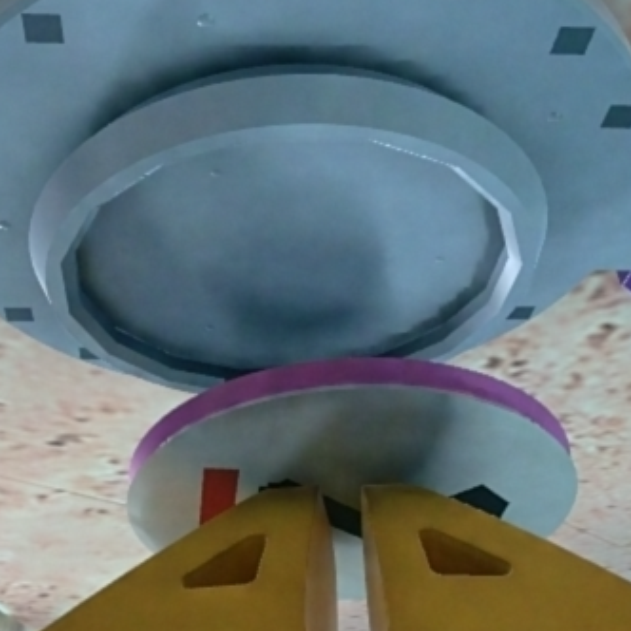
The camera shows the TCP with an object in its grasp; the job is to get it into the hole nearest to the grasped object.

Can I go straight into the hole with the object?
No. Swing the object's back end 5.9° away from the camera, pivoting on its leading end. Move the object 3.7 mm left and 7.7 mm towards the camera. Then guide it straight in.
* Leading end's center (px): (348,479)
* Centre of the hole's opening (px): (291,288)
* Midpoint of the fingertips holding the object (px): (338,522)
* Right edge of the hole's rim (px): (514,270)
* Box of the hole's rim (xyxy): [69, 142, 515, 391]
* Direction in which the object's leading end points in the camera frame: [-0.02, -0.73, 0.68]
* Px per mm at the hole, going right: 10.4
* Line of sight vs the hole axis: 56.9°
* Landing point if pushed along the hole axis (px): (332,327)
